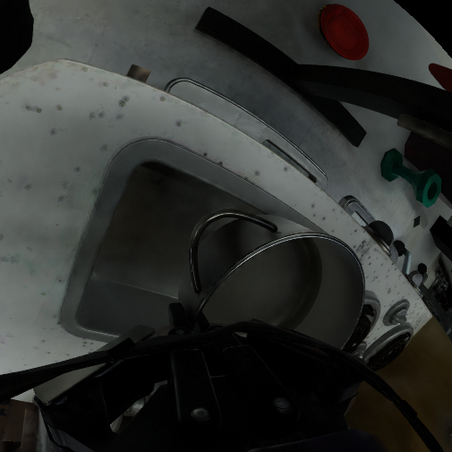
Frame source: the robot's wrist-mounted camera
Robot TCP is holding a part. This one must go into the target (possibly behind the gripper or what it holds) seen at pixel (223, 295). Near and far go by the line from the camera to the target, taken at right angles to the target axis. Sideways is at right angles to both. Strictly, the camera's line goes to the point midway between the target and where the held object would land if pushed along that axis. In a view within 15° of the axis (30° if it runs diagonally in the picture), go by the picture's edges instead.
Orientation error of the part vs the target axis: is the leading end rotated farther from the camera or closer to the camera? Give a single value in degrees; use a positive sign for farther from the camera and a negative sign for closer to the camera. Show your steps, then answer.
Leading end at (249, 284)
50 mm back along its center line: (278, 323)
If it were straight, that would be at (274, 334)
The difference has a component of 6.8 px closer to the camera
At about 0.82 px/mm, that's 6.8 / 0.82 = 8.3 mm
Its tail end leans asin(8.3 / 50) = 10° that way, so its leading end points farther from the camera
So: +10
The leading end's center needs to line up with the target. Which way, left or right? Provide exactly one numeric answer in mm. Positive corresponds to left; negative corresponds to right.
+23.3
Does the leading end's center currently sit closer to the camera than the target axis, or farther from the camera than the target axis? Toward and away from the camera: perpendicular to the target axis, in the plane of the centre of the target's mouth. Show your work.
Leading end at (249, 284), target at (223, 295)
Gap along the axis ≈ 16.8 mm
Pushed straight in, it lands at (242, 271)
Its miss has a component of 13.3 px closer to the camera
Scale that way ≈ 0.83 px/mm
Offset = 13.3 / 0.83 = 16.0 mm
So: closer
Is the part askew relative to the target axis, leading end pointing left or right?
left
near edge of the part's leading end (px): (222, 229)
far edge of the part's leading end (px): (267, 326)
